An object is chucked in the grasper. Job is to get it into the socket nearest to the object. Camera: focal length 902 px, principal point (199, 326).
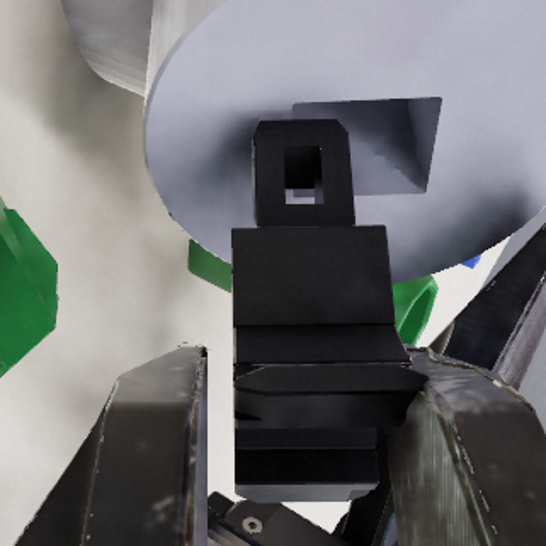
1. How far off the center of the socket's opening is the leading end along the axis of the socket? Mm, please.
2 mm
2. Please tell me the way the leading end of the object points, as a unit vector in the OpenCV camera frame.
[0.00, -0.92, 0.40]
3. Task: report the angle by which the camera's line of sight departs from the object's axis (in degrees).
55°
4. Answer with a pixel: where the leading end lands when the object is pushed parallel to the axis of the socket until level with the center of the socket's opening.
(296, 128)
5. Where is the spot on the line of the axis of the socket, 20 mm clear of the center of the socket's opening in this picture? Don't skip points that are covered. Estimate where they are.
(376, 260)
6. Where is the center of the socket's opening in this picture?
(362, 150)
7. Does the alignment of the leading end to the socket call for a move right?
Yes
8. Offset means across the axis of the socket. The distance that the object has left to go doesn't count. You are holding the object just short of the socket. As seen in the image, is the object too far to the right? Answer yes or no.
No
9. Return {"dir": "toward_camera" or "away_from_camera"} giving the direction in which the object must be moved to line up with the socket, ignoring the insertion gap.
{"dir": "away_from_camera"}
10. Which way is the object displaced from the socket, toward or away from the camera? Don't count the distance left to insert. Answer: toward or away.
toward
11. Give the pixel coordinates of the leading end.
(297, 136)
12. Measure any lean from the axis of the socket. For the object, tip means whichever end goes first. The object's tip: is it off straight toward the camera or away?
Toward, by 13°.
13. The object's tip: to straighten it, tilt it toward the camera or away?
Away, by 13°.
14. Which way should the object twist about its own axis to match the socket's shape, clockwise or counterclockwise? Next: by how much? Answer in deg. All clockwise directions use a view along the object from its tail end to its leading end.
Counterclockwise, 2°
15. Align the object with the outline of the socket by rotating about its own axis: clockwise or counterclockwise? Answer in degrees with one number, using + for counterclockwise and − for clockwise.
2
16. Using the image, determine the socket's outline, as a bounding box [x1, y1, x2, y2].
[291, 96, 443, 198]
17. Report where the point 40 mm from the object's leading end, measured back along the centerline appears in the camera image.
(312, 426)
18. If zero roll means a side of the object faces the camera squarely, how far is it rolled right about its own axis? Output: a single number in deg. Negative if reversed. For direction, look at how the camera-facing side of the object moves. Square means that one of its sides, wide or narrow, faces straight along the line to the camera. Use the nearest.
5
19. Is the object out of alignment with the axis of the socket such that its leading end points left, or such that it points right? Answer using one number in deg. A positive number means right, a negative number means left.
1
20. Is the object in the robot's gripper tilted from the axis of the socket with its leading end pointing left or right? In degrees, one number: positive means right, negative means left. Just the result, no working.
1
